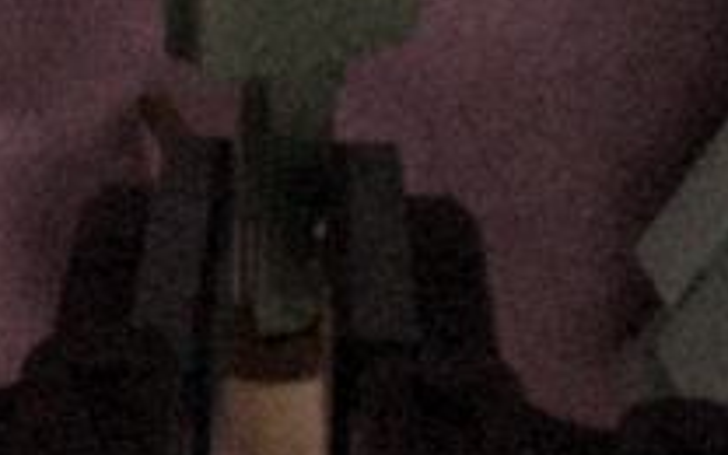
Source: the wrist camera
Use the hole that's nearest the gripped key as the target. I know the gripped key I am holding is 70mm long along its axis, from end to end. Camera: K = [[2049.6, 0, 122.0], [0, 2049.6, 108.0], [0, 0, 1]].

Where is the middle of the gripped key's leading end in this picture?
(272, 313)
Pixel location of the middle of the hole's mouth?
(281, 314)
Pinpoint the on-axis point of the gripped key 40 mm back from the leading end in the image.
(284, 49)
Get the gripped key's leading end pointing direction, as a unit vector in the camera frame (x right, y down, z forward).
[0.03, 0.66, 0.75]
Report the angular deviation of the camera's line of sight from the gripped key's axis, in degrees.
36 degrees
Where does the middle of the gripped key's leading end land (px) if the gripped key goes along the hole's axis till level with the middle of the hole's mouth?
(277, 339)
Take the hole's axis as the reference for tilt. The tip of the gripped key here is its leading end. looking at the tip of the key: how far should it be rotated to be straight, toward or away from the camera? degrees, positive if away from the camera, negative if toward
-7°
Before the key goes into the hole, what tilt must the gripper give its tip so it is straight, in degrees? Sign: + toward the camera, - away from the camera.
+7°
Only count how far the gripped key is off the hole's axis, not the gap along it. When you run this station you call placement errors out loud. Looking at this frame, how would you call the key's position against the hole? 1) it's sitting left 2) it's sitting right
1
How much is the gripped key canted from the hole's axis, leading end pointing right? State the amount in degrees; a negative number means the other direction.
-7
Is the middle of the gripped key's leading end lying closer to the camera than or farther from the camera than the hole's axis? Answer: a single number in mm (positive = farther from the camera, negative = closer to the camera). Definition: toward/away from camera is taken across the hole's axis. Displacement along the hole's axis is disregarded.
-3.4
